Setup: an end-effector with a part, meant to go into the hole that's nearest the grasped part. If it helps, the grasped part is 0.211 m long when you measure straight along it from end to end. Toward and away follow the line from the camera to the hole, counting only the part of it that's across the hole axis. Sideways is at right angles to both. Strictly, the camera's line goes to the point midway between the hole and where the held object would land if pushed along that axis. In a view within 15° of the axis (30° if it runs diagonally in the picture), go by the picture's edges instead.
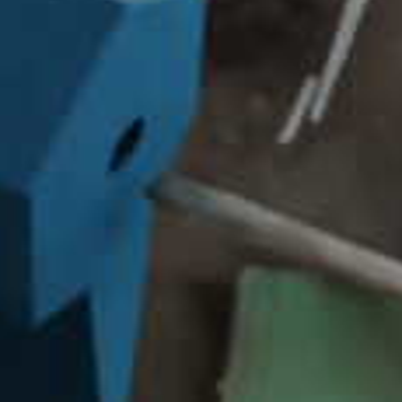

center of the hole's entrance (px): (126, 145)
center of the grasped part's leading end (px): (150, 183)
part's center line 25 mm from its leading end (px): (342, 259)
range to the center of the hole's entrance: 14.6 cm
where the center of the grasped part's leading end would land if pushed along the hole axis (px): (129, 175)
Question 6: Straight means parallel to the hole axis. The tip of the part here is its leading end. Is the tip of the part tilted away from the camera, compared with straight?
Yes
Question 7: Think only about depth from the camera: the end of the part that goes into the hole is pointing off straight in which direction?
Away from the camera
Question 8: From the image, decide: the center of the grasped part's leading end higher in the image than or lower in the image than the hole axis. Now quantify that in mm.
lower, 2.8 mm
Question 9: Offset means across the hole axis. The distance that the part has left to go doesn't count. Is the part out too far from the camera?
Yes
